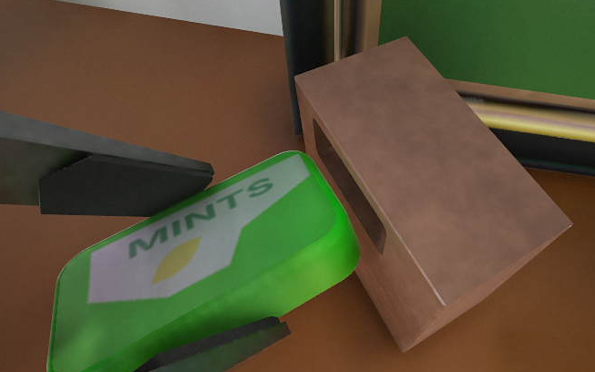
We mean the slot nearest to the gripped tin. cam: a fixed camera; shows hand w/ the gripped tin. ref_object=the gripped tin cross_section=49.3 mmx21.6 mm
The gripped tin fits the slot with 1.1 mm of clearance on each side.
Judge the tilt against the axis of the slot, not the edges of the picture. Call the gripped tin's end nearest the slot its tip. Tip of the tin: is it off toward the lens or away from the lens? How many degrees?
Toward the lens, 7°
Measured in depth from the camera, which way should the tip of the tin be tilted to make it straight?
Away from the camera
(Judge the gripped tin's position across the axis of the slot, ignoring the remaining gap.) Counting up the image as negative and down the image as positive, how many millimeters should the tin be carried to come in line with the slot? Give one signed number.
-2.2 mm
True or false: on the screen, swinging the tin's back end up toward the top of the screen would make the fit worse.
False
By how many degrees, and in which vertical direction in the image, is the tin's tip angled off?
2° up
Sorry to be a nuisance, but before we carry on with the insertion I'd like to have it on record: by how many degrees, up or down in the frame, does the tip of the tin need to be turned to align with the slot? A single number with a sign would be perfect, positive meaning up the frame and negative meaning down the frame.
-2°
